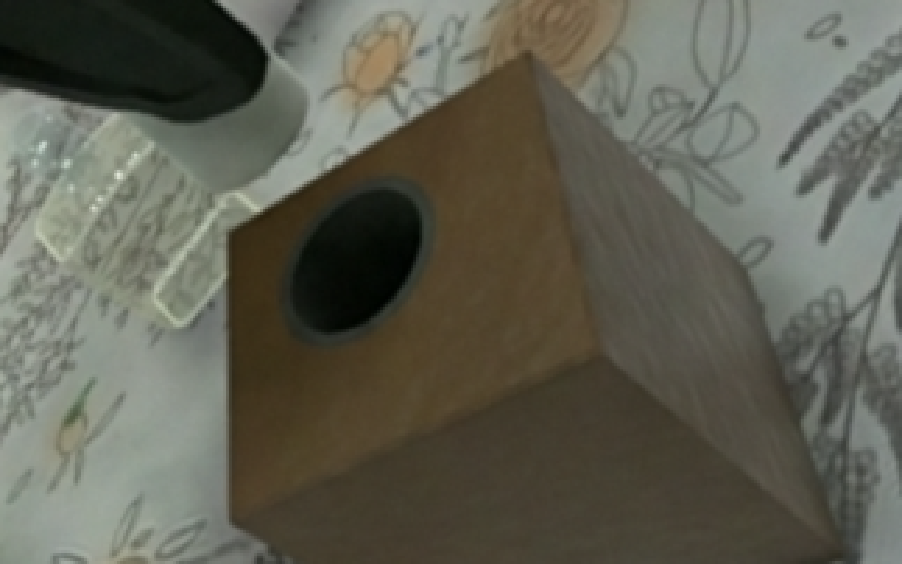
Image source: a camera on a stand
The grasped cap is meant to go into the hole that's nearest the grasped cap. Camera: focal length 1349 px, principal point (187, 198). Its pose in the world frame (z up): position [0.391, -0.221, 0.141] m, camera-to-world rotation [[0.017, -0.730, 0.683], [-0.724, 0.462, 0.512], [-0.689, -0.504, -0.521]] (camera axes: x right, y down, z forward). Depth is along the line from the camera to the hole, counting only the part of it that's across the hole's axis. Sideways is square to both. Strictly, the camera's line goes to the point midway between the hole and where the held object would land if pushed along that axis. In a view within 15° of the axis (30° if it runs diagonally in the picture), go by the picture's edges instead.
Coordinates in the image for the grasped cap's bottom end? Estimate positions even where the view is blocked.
(257, 138)
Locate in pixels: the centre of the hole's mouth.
(354, 259)
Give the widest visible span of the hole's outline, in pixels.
166 px
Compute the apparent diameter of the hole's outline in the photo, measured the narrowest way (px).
104 px
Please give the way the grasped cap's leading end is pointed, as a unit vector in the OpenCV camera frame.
[0.67, 0.59, 0.45]
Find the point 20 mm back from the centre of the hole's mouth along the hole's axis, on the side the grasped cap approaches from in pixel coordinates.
(230, 164)
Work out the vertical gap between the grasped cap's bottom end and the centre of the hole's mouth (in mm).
16 mm
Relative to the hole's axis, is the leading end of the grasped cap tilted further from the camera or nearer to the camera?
nearer
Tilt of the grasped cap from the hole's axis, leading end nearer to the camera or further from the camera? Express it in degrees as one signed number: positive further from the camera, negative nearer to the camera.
-5
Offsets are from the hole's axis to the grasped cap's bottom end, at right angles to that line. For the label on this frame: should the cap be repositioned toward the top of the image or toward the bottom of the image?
Bottom
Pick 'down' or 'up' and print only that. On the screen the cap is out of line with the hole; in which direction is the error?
up
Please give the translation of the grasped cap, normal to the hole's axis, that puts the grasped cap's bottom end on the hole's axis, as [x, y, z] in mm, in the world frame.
[-6.7, 0.1, 0.0]
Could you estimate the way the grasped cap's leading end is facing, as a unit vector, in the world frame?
[-0.11, 0.01, -0.99]
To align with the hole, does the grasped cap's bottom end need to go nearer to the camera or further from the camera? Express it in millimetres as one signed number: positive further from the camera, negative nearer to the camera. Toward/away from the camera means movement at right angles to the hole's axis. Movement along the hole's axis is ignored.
-6
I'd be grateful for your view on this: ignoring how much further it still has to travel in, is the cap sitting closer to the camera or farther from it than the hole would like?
farther
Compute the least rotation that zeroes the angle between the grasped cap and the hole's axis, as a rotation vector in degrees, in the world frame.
[-1, -6, 0]
